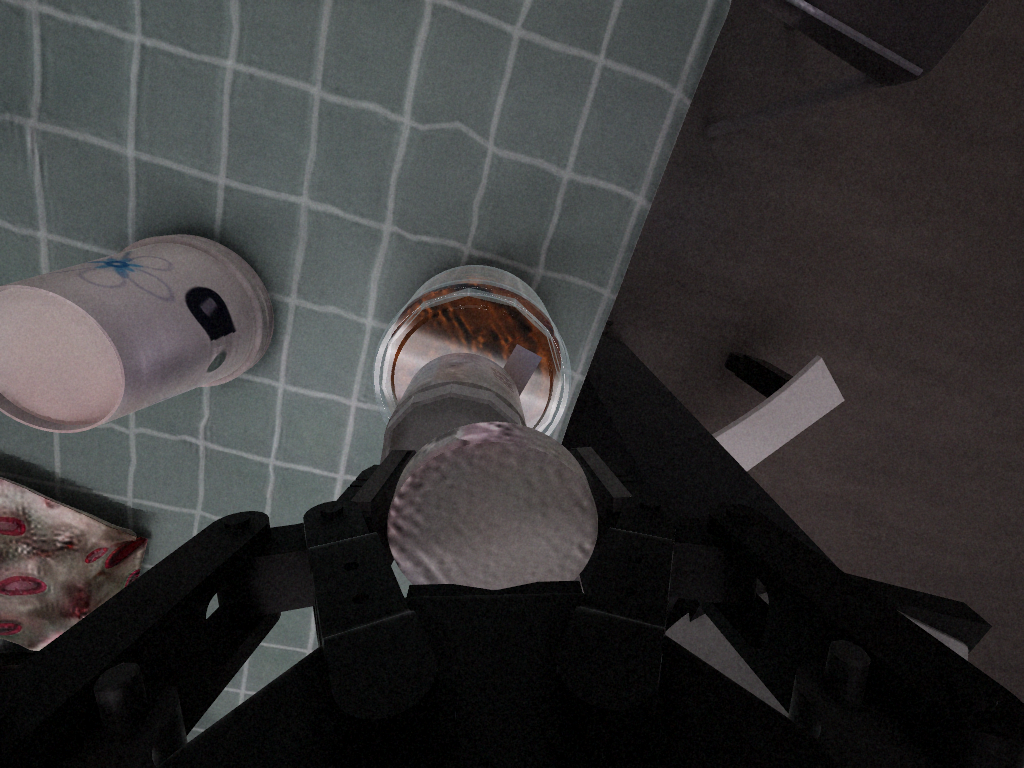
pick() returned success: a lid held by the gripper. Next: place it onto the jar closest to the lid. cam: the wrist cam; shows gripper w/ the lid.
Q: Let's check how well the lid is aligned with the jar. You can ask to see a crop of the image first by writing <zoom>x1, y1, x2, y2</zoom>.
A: <zoom>340, 350, 680, 690</zoom>
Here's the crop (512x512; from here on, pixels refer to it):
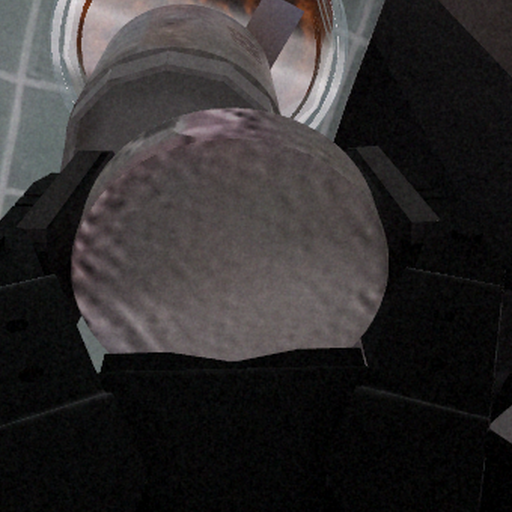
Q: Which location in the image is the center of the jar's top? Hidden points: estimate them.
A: (174, 169)
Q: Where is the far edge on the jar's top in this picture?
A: (169, 262)
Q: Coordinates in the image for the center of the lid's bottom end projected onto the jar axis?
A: (164, 237)
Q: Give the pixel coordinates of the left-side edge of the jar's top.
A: (59, 163)
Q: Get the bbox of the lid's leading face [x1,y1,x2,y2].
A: [81, 108, 377, 354]
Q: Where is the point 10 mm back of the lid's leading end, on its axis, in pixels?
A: (231, 275)
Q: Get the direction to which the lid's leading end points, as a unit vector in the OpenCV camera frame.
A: [-0.04, -0.37, 0.93]
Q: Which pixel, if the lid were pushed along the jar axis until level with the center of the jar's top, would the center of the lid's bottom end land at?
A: (230, 171)
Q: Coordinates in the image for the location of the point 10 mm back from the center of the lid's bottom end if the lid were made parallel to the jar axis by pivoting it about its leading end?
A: (231, 274)
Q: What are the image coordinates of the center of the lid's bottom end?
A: (230, 240)
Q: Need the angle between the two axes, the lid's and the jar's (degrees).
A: 1°
